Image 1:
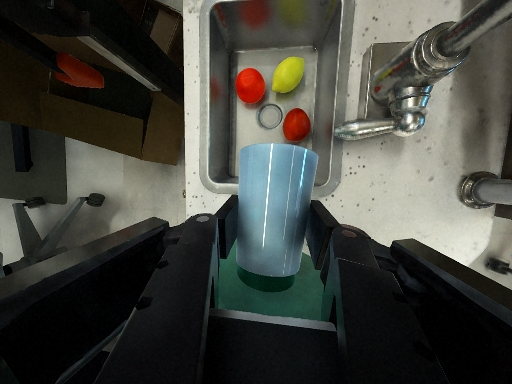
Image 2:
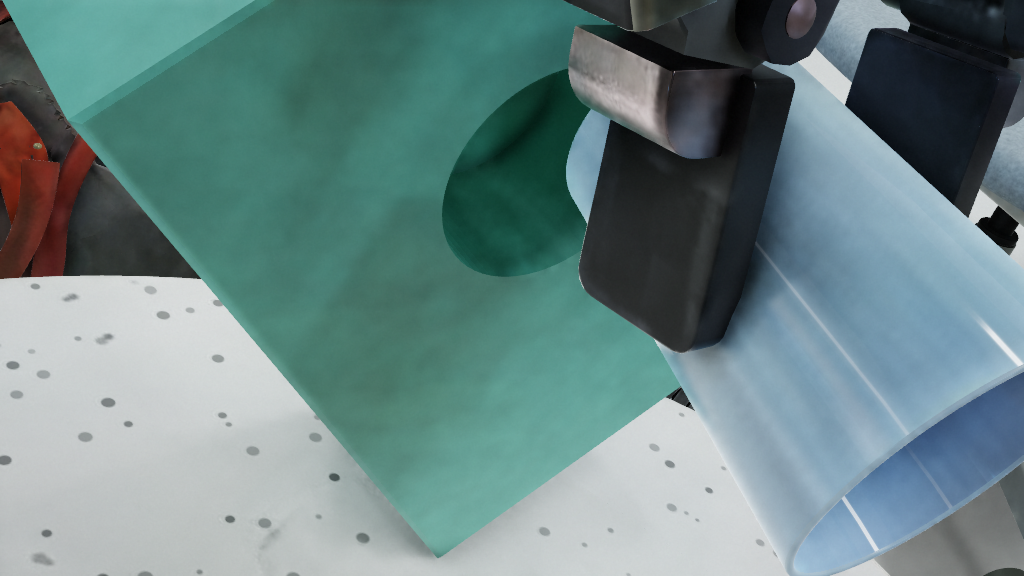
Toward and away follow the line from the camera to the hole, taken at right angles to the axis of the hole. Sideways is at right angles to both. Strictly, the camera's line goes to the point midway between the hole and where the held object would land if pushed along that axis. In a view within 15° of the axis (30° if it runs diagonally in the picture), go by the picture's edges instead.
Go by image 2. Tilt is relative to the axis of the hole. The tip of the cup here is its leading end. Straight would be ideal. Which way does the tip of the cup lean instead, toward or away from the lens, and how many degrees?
Toward the lens, 6°
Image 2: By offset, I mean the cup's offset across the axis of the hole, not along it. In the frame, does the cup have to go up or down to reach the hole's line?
It has to go down in the frame.
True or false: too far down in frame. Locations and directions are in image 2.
False
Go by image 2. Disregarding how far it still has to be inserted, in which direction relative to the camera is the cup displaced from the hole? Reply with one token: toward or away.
toward
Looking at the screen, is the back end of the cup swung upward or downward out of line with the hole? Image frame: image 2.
downward
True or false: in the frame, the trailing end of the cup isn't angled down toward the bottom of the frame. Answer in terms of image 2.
False
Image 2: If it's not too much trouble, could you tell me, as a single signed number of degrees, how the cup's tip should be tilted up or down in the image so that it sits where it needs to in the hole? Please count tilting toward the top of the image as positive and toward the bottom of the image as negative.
-7°
